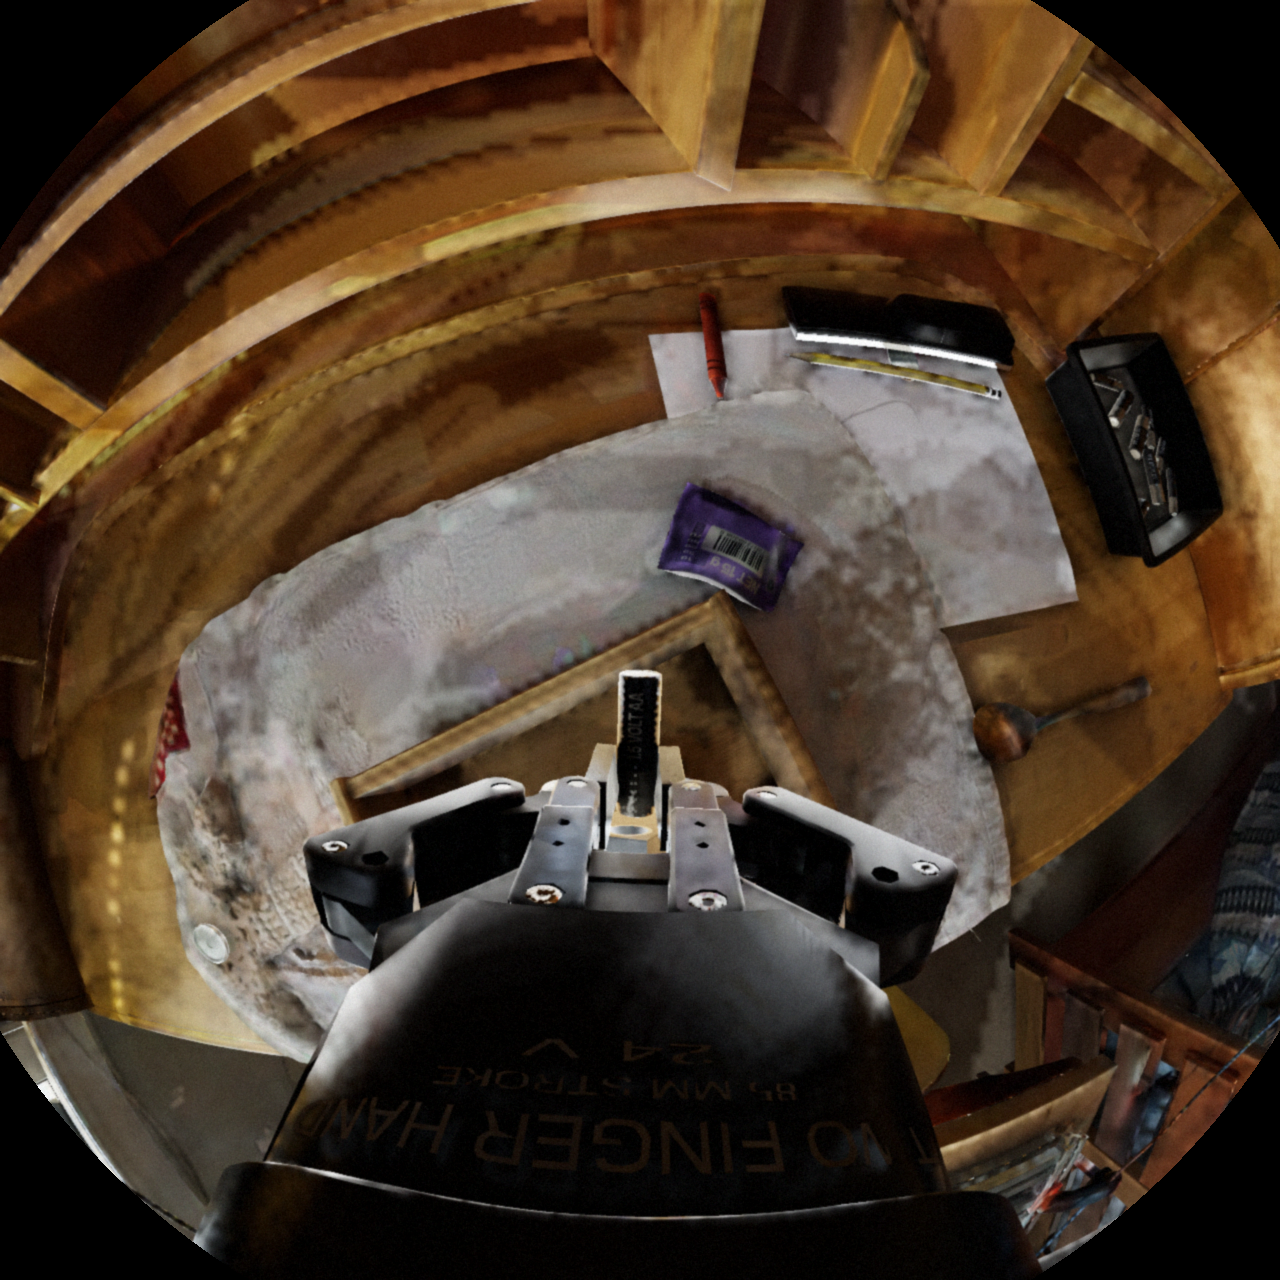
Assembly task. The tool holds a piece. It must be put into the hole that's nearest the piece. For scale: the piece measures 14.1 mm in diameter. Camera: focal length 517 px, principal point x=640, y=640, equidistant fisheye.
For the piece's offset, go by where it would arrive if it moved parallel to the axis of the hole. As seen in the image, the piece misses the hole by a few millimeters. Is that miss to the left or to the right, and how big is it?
To the right, 2.7 mm

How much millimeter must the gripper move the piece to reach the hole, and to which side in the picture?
2.7 mm to the left

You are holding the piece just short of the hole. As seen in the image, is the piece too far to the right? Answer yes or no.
Yes

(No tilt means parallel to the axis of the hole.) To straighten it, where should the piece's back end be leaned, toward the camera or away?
It should be leaned away from the camera.

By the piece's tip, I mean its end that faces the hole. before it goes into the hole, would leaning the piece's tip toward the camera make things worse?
no

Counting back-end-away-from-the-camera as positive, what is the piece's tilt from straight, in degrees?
-14.9 degrees

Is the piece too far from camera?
No
